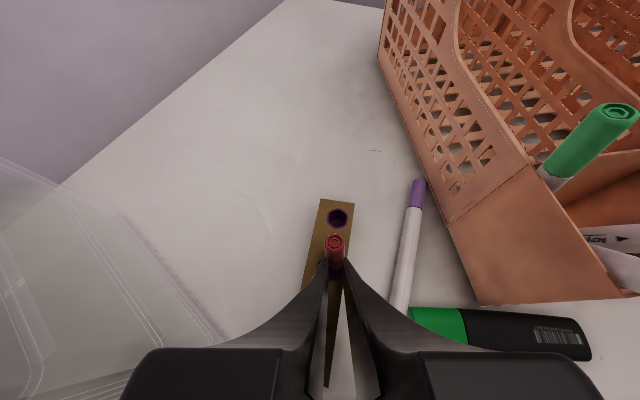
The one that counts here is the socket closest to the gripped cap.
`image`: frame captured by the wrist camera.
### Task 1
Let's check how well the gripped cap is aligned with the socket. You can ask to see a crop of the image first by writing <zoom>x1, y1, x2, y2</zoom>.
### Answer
<zoom>290, 220, 390, 320</zoom>
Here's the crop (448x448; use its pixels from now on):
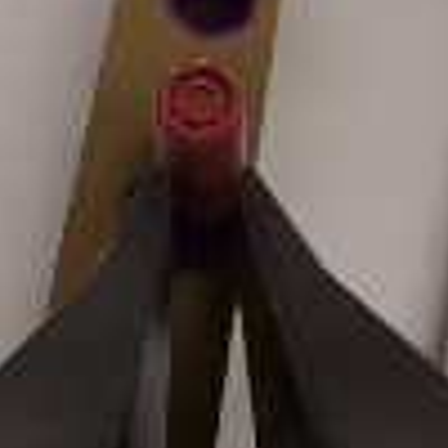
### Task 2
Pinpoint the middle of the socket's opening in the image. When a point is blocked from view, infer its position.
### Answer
(171,221)
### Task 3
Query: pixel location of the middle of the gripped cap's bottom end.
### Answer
(202,183)
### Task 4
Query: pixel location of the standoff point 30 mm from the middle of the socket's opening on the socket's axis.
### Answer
(165,177)
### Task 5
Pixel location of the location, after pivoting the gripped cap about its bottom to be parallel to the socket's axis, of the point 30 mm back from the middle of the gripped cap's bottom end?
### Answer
(202,131)
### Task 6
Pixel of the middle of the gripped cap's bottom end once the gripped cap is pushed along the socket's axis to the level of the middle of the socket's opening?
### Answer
(202,185)
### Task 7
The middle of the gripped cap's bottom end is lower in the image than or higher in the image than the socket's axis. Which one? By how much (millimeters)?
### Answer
higher, 5 mm
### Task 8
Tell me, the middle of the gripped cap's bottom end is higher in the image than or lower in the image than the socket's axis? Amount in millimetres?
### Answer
higher, 5 mm
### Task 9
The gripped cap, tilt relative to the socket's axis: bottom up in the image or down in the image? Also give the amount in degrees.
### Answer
down, 8°
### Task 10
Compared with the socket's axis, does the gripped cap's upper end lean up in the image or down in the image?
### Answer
up
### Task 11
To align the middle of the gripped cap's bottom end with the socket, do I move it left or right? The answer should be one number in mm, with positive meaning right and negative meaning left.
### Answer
-5
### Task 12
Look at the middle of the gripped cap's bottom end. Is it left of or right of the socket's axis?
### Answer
right
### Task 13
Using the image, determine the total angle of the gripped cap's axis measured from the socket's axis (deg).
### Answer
8°
